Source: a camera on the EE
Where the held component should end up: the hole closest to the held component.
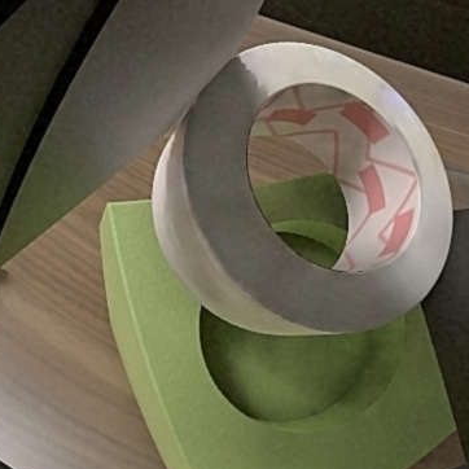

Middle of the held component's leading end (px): [281, 208]
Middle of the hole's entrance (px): [315, 325]
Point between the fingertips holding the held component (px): [320, 159]
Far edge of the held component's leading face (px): [374, 189]
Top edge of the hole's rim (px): [283, 221]
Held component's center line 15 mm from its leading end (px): [311, 190]

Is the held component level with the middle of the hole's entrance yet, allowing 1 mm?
No
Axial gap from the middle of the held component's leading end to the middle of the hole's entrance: 15.9 mm
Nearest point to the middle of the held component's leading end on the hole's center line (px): [348, 322]
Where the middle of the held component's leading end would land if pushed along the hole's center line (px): [256, 221]

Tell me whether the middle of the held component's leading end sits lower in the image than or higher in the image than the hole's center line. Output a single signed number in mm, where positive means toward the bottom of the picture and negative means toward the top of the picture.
-34.8

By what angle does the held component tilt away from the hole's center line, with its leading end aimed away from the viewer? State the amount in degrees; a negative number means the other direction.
-0.8

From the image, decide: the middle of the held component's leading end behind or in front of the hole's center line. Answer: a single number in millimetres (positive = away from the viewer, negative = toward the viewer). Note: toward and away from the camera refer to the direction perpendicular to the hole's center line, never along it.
-8.8

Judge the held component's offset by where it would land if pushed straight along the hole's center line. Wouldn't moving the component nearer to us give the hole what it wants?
No
